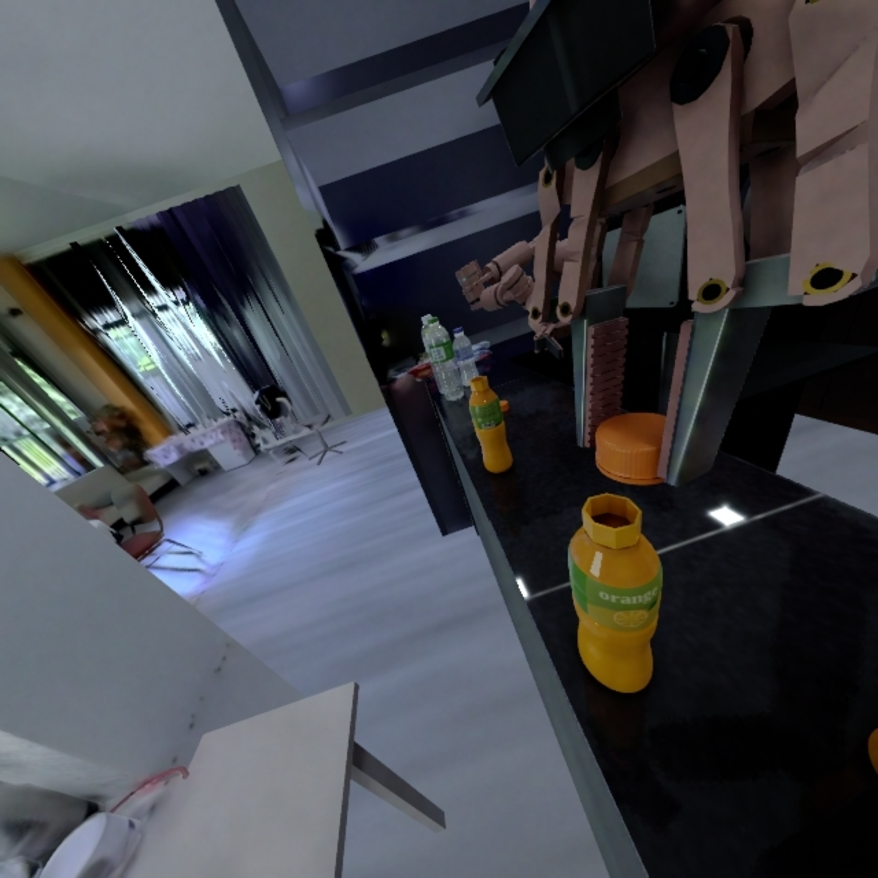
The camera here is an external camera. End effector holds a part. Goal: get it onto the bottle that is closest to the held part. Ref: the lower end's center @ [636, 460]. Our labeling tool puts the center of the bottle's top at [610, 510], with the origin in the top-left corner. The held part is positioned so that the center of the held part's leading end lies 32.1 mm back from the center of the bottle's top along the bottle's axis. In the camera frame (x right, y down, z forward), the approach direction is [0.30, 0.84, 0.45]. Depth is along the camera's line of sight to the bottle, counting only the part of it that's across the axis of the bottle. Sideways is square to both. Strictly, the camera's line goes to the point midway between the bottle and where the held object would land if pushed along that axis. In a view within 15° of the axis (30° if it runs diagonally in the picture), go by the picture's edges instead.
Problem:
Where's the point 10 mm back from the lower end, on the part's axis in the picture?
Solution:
[636, 442]
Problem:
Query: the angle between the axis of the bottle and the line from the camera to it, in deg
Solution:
45 degrees
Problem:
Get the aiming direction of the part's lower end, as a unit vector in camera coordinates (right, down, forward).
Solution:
[0.35, 0.82, 0.46]
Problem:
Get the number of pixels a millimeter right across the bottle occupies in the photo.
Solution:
2.3
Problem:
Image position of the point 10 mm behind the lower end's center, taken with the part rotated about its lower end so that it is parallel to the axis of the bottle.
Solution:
[637, 442]
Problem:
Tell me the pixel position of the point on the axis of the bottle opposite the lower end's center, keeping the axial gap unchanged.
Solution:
[609, 461]
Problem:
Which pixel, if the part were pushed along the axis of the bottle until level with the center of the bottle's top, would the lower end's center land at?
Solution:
[634, 511]
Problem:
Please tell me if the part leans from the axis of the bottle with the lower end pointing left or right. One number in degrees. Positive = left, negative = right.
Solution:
-2
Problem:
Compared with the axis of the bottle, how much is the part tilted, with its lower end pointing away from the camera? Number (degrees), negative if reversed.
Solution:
+3
